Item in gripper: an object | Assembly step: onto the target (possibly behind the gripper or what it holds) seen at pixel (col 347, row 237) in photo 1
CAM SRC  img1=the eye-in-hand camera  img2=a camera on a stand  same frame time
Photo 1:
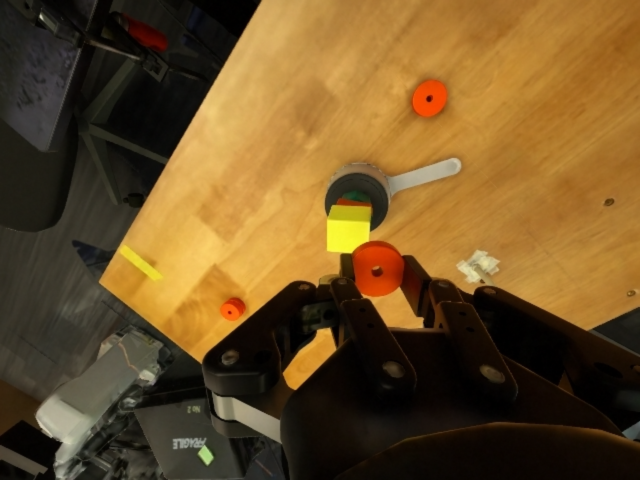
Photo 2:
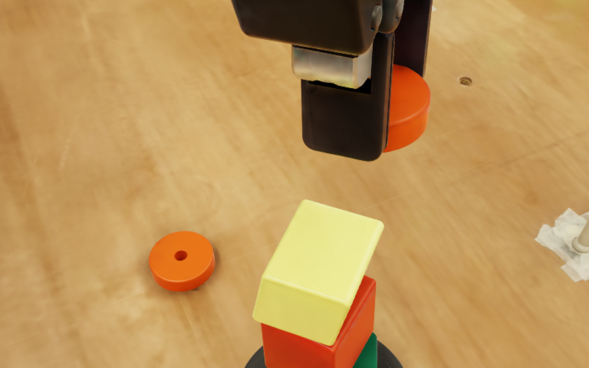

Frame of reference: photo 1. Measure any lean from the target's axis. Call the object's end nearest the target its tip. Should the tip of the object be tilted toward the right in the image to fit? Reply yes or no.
yes

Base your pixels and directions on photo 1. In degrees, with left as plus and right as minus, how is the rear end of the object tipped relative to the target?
-8°

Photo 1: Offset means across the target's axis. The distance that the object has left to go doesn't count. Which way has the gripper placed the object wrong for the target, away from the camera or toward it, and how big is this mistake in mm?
Away from the camera, 3.6 mm.

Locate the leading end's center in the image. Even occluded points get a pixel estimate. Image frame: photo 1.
(374, 265)

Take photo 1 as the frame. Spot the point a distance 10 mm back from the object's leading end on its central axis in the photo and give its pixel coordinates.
(377, 272)

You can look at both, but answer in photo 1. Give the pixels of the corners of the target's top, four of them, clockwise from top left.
(326, 219), (370, 222), (367, 254), (326, 251)

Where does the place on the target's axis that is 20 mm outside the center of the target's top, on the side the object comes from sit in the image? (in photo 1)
(345, 247)

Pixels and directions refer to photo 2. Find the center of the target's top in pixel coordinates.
(324, 246)

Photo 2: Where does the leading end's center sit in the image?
(364, 118)

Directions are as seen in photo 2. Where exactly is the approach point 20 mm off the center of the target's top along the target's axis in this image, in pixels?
(323, 204)

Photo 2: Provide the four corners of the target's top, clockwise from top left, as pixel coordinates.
(302, 196), (384, 219), (348, 303), (260, 275)

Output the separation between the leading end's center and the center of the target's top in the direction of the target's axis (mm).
36.7 mm

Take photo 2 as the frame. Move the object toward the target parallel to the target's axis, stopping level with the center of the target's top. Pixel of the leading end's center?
(360, 202)

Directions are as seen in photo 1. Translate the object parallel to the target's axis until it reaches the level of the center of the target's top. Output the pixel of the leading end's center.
(374, 244)
